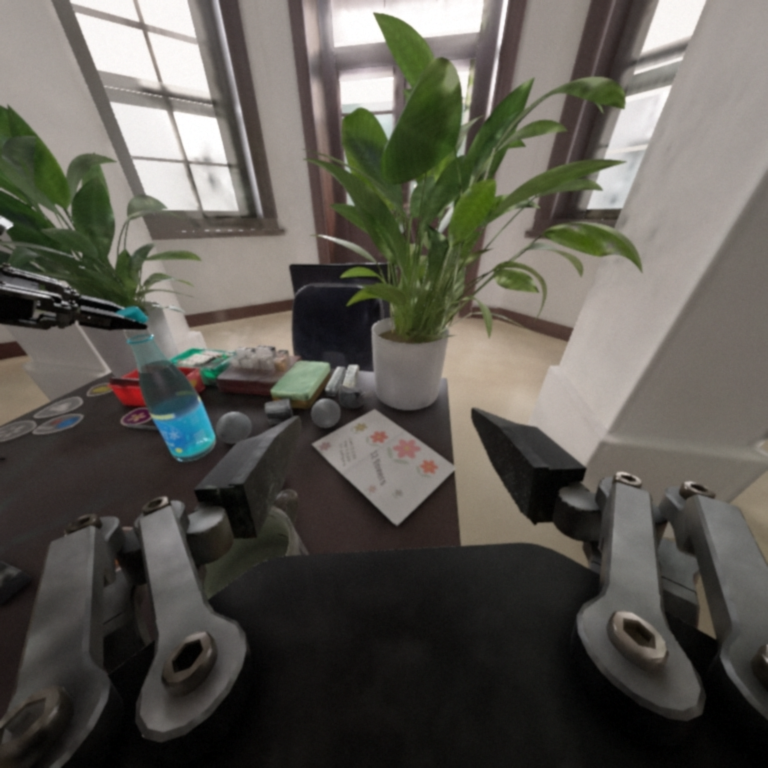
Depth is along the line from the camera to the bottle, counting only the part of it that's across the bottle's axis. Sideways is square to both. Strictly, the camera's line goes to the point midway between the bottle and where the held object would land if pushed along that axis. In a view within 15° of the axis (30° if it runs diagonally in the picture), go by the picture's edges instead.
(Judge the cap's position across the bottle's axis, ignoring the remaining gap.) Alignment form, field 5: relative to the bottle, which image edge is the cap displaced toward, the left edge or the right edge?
Right edge

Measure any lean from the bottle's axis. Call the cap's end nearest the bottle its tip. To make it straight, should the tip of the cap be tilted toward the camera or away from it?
The tip should be tilted 4° toward the camera.

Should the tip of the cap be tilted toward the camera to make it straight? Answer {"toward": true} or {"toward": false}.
{"toward": true}

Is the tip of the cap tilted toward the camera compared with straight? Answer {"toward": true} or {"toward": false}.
{"toward": false}

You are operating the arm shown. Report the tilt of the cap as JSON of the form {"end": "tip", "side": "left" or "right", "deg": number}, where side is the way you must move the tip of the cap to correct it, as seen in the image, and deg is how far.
{"end": "tip", "side": "left", "deg": 13}

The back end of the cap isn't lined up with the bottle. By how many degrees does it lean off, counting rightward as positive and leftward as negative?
-13°
